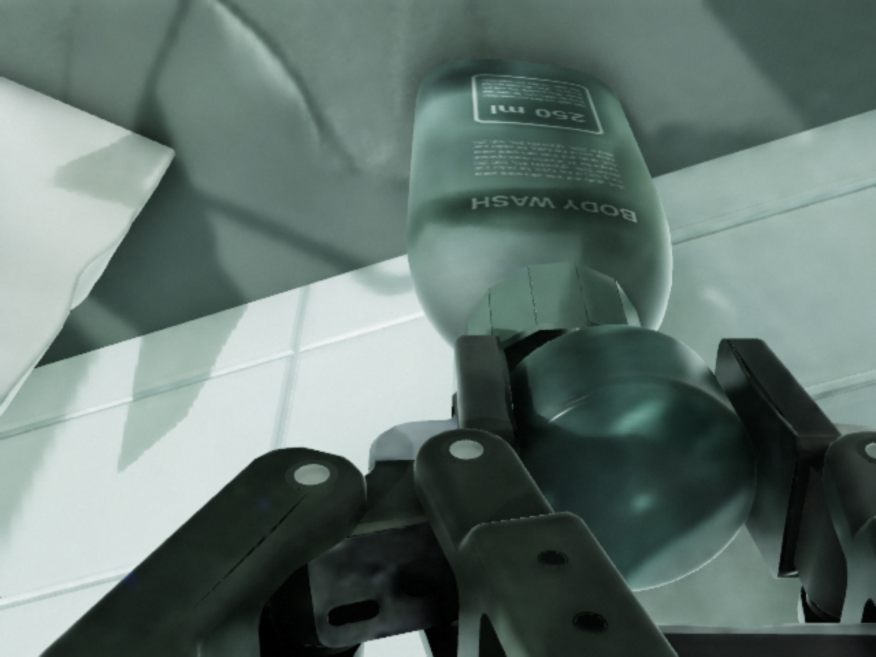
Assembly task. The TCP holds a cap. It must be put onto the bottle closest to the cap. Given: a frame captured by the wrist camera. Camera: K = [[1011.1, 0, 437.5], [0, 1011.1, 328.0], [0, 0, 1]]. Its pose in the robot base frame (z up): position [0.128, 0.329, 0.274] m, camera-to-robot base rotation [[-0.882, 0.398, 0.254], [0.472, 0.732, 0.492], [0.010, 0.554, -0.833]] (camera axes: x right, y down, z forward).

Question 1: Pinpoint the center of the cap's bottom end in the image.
(606, 420)

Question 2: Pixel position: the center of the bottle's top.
(562, 397)

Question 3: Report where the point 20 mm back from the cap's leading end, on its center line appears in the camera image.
(630, 483)

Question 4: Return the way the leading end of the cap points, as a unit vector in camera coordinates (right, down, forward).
[-0.02, -0.38, 0.92]

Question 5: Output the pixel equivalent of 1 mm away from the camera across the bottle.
4.5

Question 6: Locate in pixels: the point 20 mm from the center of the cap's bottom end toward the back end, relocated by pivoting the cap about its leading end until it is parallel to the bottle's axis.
(626, 505)

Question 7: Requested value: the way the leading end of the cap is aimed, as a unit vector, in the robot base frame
[0.10, 0.16, -0.98]

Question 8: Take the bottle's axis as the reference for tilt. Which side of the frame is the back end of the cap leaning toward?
Right

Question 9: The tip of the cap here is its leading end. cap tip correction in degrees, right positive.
3.3

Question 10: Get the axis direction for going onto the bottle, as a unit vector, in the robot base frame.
[0.00, 0.00, -1.00]

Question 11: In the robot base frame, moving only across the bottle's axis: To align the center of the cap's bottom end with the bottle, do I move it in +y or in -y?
+y

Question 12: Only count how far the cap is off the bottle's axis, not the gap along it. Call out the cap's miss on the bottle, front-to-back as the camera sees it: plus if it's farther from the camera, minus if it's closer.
-2.5 mm

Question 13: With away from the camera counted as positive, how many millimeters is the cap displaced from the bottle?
-2.5 mm

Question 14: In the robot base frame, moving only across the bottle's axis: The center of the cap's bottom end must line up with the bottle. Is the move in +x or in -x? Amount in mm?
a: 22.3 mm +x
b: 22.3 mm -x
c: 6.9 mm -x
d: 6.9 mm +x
d

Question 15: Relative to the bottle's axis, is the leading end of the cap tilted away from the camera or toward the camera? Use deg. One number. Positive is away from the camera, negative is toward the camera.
10.7

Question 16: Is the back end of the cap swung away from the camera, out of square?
No
